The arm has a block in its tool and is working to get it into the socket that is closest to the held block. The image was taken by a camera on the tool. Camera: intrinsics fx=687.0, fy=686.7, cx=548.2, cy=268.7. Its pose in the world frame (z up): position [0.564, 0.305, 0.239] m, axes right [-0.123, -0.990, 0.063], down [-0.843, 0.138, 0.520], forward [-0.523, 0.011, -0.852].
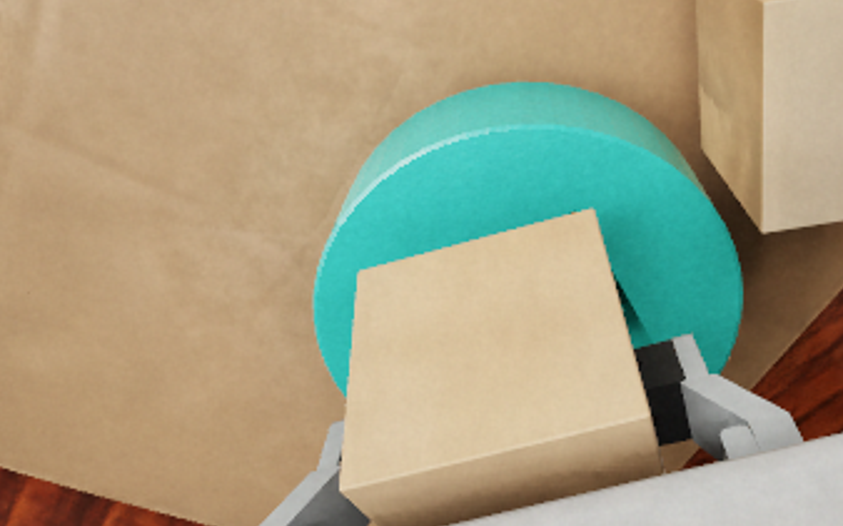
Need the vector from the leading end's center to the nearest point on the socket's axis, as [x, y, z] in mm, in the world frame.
[-21.3, -4.9, 0.0]

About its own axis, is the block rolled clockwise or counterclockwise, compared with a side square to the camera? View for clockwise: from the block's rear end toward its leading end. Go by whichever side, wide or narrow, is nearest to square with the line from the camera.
counterclockwise

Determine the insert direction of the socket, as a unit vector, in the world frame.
[0.00, 0.00, -1.00]

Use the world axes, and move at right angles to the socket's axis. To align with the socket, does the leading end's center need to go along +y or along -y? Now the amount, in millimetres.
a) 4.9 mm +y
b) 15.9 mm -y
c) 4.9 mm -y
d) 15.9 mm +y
c

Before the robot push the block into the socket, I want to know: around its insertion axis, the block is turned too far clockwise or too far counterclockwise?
Too far clockwise

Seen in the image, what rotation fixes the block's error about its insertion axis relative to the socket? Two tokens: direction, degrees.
anticlockwise 13

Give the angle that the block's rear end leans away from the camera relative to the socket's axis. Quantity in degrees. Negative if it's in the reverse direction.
+15

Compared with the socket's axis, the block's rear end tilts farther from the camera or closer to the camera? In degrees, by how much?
15° farther

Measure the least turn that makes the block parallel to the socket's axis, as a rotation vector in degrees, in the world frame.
[-2, 15, 0]

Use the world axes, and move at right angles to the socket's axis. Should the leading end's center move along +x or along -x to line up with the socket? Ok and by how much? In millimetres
21.3 mm -x

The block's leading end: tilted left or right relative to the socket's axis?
left

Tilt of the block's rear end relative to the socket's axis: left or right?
right

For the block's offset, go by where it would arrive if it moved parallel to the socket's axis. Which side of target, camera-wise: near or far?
Near.

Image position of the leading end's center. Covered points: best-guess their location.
[506, 311]

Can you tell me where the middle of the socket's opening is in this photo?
[532, 329]

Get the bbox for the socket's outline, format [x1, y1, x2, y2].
[393, 209, 660, 428]

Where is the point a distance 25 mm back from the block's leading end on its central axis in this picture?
[516, 387]

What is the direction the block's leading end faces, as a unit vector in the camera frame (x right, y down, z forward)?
[-0.13, -0.71, 0.69]

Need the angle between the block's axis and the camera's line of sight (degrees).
50

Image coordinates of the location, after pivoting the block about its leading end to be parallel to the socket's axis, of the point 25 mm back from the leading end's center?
[507, 370]

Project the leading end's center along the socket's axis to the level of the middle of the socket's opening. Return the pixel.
[506, 274]

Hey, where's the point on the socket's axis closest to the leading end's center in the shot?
[534, 368]
